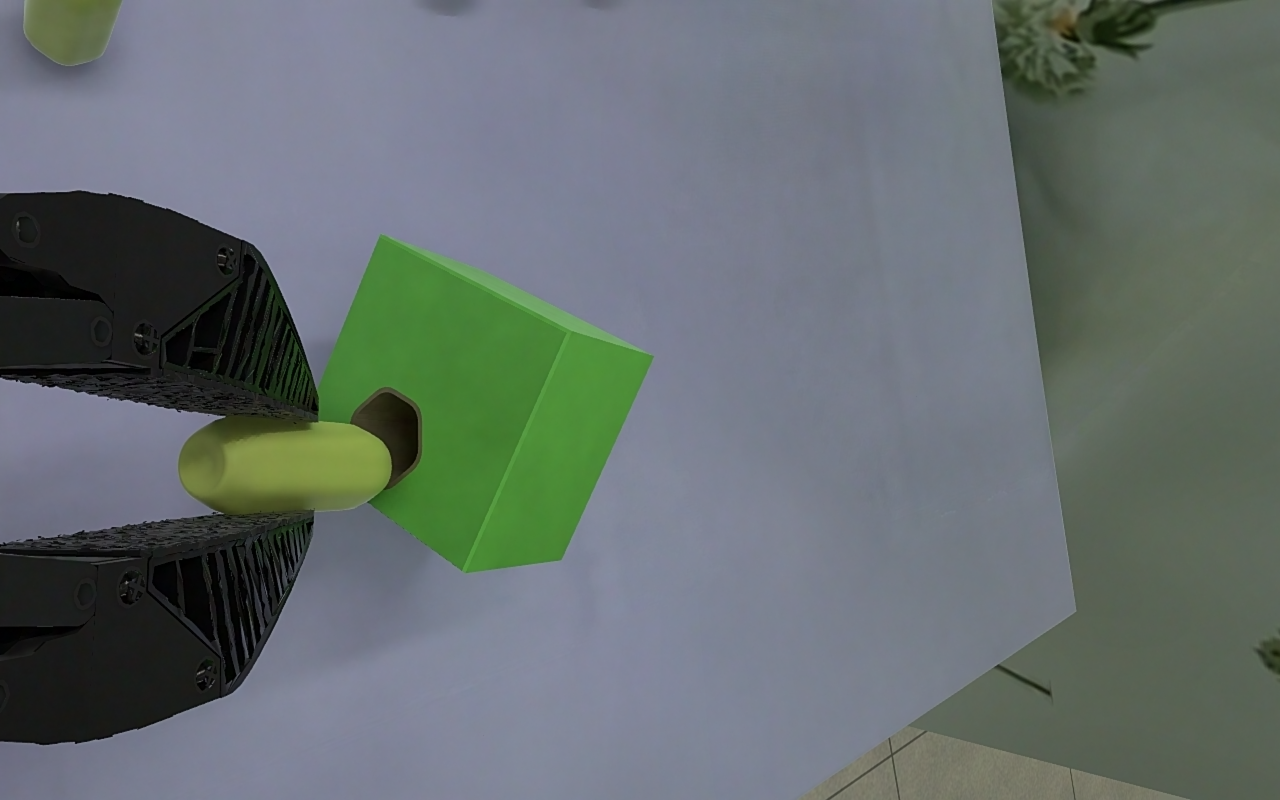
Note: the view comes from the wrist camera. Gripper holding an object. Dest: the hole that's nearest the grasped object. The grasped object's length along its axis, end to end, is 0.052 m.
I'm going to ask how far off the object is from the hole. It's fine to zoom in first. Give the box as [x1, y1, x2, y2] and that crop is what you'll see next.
[120, 340, 470, 690]
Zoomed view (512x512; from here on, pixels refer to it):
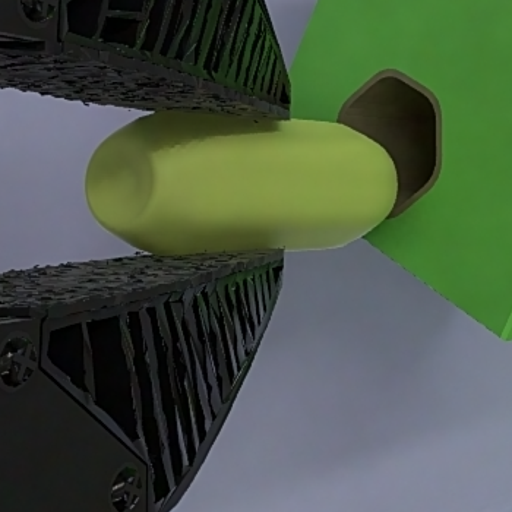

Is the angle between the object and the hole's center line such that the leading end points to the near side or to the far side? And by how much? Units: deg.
7 degrees to the far side

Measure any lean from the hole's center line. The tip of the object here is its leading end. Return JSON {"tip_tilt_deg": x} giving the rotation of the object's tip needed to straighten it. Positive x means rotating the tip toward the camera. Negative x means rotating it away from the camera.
{"tip_tilt_deg": 7}

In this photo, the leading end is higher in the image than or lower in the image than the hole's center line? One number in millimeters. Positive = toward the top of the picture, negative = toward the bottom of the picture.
-7.4

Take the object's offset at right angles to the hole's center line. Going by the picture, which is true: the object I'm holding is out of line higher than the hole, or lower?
lower

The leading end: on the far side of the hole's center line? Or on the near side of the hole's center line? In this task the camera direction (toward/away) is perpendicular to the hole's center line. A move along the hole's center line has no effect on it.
Far side

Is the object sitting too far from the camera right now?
Yes

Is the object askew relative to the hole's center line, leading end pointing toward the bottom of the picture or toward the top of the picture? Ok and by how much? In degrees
0 degrees

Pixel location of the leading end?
(366, 185)

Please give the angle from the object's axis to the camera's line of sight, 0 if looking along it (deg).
37

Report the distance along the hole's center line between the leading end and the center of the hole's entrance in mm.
1.7 mm

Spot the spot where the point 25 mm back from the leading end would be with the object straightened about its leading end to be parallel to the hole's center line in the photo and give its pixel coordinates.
(248, 182)

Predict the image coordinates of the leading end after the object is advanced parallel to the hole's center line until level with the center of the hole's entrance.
(372, 185)
